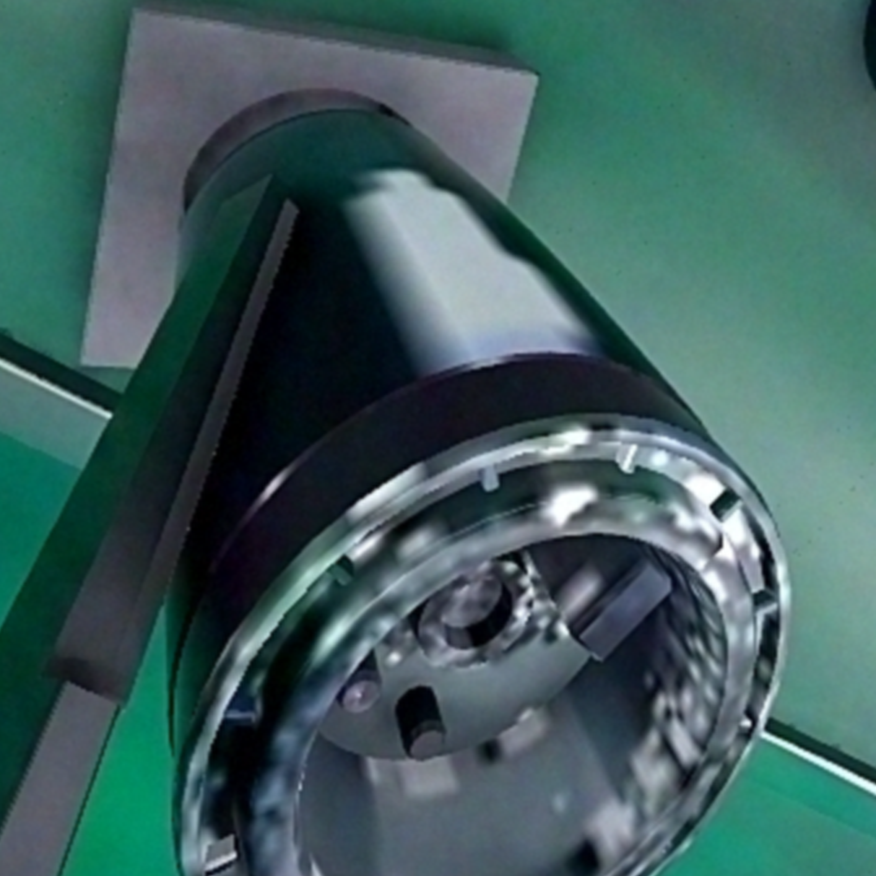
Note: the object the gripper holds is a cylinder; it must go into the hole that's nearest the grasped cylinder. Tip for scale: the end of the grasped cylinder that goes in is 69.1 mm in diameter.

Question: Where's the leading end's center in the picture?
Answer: (332, 252)

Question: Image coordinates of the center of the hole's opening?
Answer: (314, 214)

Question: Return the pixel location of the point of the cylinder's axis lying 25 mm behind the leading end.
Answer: (358, 319)

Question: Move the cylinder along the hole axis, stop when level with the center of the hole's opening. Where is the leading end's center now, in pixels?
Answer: (321, 201)

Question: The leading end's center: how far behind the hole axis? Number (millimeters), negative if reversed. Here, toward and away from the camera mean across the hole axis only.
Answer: -3

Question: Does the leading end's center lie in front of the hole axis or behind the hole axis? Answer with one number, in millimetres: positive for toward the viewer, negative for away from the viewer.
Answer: 3

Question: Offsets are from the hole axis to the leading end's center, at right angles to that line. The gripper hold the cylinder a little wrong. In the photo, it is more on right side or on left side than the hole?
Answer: Right side

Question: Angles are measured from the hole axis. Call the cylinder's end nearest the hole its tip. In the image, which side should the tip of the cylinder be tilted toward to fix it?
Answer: Right

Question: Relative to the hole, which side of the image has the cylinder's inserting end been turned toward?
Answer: Left

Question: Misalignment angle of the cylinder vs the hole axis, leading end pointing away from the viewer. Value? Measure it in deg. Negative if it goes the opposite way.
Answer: 1.5
